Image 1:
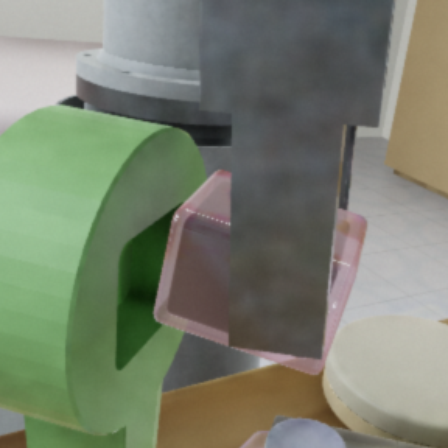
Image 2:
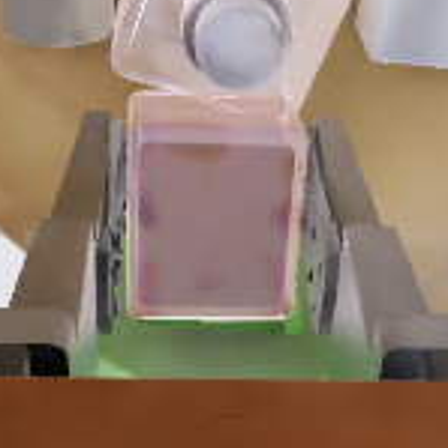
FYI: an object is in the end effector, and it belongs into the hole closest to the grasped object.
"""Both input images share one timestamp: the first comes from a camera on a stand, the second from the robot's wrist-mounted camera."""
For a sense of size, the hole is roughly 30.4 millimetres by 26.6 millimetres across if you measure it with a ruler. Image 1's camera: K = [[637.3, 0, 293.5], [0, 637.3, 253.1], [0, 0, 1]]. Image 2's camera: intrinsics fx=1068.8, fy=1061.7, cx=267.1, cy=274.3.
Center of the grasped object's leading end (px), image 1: (186, 240)
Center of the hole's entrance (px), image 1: (153, 281)
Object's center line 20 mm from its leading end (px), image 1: (281, 272)
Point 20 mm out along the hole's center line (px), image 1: (248, 304)
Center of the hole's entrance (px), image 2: (217, 288)
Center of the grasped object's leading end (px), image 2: (206, 291)
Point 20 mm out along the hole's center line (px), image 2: (230, 194)
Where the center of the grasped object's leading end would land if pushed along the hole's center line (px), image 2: (202, 315)
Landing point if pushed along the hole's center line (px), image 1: (162, 235)
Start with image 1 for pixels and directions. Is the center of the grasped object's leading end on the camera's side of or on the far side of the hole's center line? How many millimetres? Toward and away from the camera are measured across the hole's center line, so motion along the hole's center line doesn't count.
2 mm to the camera's side
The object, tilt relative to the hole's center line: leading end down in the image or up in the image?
Up
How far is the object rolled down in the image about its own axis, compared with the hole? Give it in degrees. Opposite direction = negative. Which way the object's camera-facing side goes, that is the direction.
2
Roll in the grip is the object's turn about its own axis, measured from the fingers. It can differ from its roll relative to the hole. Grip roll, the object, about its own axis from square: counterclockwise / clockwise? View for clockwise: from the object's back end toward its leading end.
Counterclockwise
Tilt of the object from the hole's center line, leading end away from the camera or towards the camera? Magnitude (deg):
7° towards
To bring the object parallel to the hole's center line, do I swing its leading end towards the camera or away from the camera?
Away
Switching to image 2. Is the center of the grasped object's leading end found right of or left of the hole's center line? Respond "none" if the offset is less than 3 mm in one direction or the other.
none
